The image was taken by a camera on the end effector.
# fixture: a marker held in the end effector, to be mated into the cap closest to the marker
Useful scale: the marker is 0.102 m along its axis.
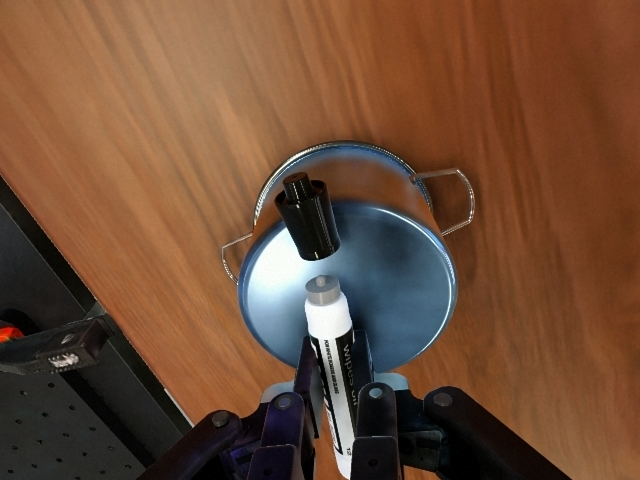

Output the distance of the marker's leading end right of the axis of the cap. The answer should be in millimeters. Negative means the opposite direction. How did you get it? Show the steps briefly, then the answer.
Leading end at (320, 275), cap at (320, 248)
Gap along the axis ≈ 11.7 mm
Pushed straight in, it lands at (310, 249)
Its miss has a component of 9.1 px left
Scale that way ≈ 2.78 px/mm
Offset = 9.1 / 2.78 = 3.3 mm
Answer: -3.3
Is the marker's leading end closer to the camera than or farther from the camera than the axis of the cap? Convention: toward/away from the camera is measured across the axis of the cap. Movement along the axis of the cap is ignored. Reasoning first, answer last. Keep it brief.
Leading end at (320, 275), cap at (320, 248)
Gap along the axis ≈ 11.7 mm
Pushed straight in, it lands at (310, 249)
Its miss has a component of 2.6 px farther from the camera
Scale that way ≈ 1.34 px/mm
Offset = 2.6 / 1.34 = 1.9 mm
Answer: farther
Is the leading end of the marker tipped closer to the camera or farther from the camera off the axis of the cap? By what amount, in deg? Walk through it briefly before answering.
Leading end at (320, 275)
50 mm back along its center line: (340, 378)
If it were straight, that would be at (354, 368)
The difference has a component of 5.6 px closer to the camera
At about 1.75 px/mm, that's 5.6 / 1.75 = 3.2 mm
Its tail end leans asin(3.2 / 50) = 4° that way, so its leading end points farther from the camera
Answer: farther, 4°
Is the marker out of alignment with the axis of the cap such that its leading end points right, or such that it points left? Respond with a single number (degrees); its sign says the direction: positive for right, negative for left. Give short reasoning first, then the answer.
Leading end at (320, 275)
50 mm back along its center line: (340, 378)
If it were straight, that would be at (354, 368)
The difference has a component of 16.6 px left
At about 2.36 px/mm, that's 16.6 / 2.36 = 7.0 mm
Its tail end leans asin(7.0 / 50) = 8° that way, so its leading end points right
Answer: 8
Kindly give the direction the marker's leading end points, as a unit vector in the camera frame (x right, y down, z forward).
[-0.17, -0.90, -0.40]
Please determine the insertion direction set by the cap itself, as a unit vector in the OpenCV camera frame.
[-0.29, -0.83, -0.47]
